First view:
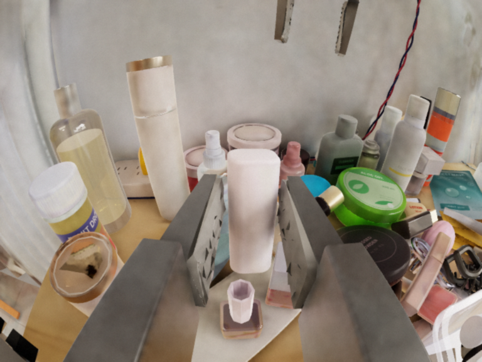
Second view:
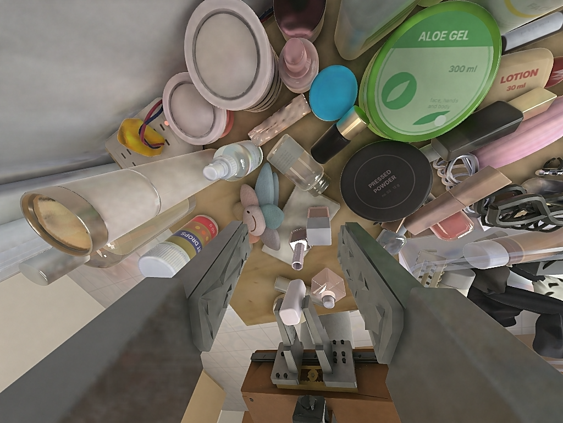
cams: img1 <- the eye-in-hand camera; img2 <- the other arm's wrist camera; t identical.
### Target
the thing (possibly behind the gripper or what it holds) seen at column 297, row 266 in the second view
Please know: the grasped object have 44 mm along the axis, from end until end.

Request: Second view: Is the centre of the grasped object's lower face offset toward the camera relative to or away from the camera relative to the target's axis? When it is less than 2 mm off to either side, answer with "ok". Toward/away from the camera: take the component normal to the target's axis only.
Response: ok
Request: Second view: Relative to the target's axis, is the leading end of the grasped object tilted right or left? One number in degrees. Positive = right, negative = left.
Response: +6
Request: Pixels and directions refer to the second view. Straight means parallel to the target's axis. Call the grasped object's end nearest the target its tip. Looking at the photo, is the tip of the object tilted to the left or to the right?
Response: To the right.
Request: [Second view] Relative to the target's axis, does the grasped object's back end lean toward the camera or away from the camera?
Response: Toward
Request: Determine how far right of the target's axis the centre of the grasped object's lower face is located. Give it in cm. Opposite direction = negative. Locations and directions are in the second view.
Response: +0.35
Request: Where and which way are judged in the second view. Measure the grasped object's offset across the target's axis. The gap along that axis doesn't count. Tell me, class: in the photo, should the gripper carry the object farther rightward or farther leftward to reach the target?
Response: It should carry it farther leftward.
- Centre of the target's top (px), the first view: (240,290)
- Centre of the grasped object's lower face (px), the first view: (249,259)
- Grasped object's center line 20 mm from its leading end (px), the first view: (251,218)
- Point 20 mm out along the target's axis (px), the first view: (240,272)
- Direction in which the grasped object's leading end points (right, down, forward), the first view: [0.00, 0.93, 0.37]
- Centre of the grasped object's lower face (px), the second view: (297,286)
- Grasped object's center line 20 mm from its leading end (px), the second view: (294,298)
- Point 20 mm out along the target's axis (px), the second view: (295,278)
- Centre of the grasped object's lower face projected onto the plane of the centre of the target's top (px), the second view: (300,265)
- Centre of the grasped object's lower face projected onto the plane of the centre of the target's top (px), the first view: (248,291)
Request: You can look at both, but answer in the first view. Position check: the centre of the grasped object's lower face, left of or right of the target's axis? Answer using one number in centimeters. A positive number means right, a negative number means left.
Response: +0.37
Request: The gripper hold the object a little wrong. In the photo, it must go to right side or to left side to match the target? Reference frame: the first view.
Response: Left side
